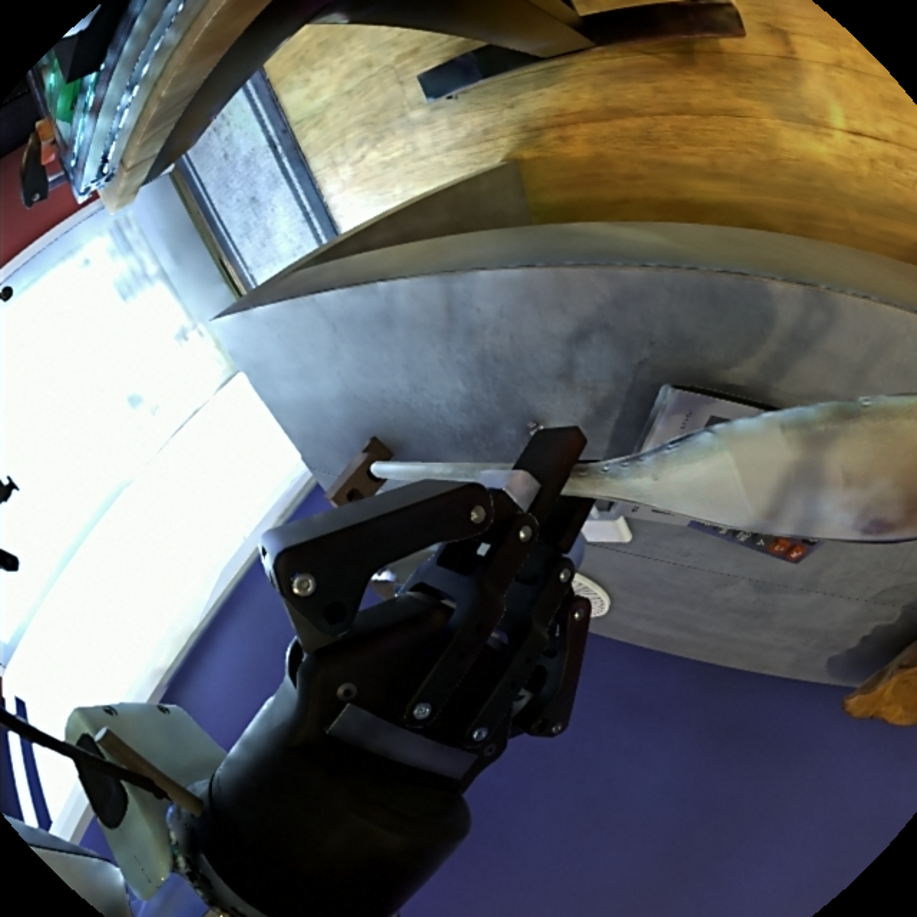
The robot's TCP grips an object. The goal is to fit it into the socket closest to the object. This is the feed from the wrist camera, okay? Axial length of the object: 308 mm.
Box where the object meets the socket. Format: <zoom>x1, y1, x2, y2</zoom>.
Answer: <zoom>300, 400, 450, 550</zoom>
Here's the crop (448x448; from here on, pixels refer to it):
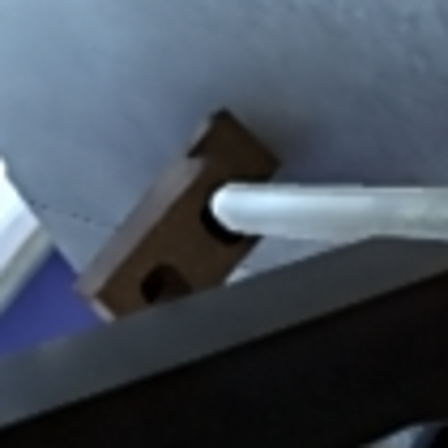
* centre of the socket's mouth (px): (226,219)
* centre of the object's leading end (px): (232,208)
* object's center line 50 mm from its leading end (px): (330,208)
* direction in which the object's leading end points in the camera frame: [-0.57, 0.02, 0.82]
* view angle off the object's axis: 23°
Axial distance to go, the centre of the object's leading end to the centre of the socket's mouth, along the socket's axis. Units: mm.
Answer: Hard to tell from this far: probably 0 to 26 mm. A closer look would settle it.
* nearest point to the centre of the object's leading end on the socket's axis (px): (252,219)
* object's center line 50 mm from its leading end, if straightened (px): (306,205)
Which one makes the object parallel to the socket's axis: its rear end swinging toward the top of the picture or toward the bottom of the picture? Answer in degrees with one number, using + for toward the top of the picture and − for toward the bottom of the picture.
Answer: 1
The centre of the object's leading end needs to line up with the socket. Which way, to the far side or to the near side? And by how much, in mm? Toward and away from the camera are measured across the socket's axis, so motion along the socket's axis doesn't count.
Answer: far side, 5.1 mm
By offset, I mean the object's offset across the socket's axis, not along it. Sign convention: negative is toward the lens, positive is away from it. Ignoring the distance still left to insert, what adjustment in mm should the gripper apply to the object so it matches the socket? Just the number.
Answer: 5.1
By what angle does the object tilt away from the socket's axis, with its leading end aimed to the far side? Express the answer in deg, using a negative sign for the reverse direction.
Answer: -6
